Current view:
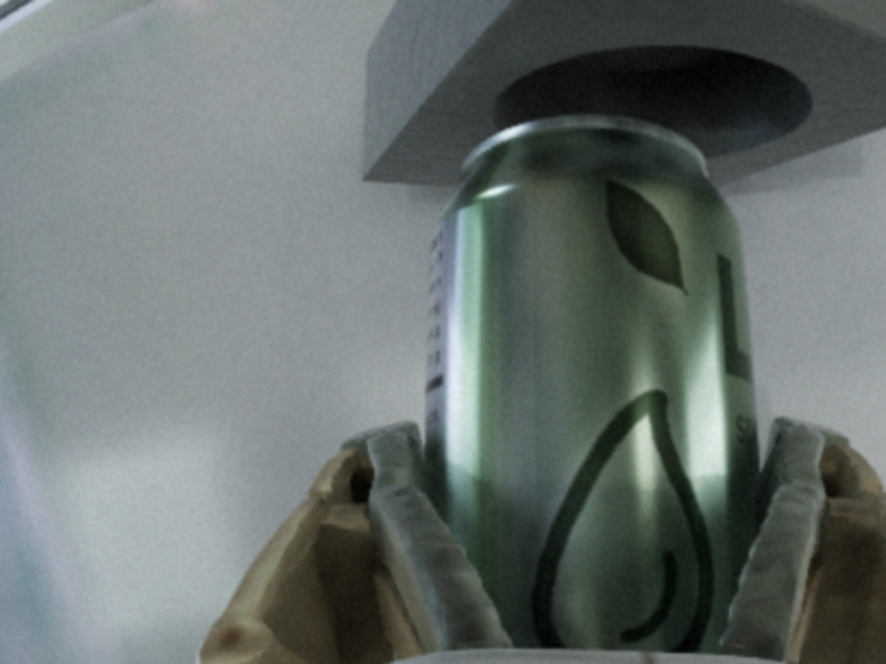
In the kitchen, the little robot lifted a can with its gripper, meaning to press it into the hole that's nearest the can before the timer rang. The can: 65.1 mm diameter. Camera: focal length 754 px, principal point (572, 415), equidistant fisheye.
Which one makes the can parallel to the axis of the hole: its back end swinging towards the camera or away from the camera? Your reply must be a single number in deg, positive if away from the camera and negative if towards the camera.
11

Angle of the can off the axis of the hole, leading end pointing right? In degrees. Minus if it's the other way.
-1

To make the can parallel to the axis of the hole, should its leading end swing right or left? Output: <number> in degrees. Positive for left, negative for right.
-1

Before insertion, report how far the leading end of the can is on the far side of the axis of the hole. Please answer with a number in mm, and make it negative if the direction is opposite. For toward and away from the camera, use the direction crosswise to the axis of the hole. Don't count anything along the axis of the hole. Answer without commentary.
-1.6

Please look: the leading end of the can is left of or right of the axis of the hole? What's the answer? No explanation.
left

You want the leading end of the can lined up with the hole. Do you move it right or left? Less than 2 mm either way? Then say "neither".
right
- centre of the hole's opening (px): (652, 115)
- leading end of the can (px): (583, 177)
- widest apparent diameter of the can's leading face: 245 px
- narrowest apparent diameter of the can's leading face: 113 px
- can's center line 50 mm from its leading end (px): (590, 404)
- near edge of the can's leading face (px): (574, 112)
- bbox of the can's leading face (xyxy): [460, 112, 705, 225]
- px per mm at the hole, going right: 4.5
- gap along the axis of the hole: 14.6 mm
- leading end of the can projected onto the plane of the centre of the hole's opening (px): (581, 115)
